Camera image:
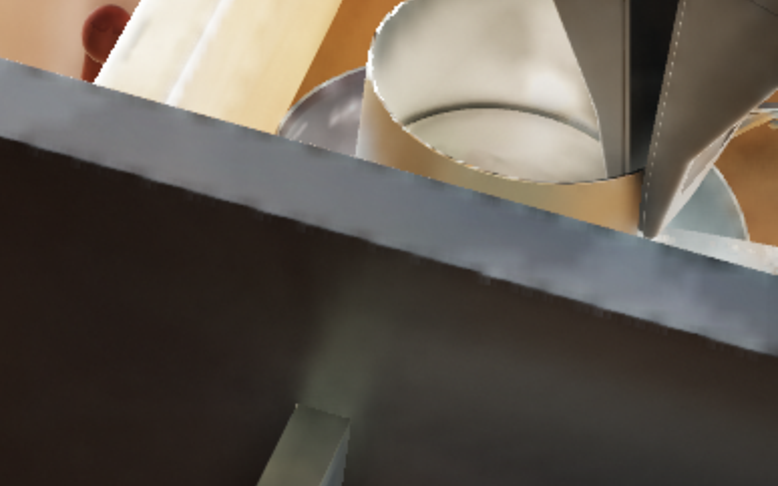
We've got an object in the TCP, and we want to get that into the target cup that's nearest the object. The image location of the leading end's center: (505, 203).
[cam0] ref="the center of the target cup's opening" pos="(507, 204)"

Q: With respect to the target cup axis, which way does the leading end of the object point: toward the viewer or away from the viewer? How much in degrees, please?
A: Away, 4.5°

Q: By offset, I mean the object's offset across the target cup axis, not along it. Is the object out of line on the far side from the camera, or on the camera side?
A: On the camera side, 7.6 mm.

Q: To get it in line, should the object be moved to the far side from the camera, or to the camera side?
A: To the far side from the camera, 7.6 mm.
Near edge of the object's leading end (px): (482, 304)
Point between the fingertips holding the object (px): (651, 204)
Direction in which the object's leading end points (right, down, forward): [-0.10, 0.73, 0.68]
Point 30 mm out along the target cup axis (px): (538, 67)
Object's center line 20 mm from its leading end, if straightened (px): (525, 111)
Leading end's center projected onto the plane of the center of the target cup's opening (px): (499, 229)
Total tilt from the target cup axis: 4.7°
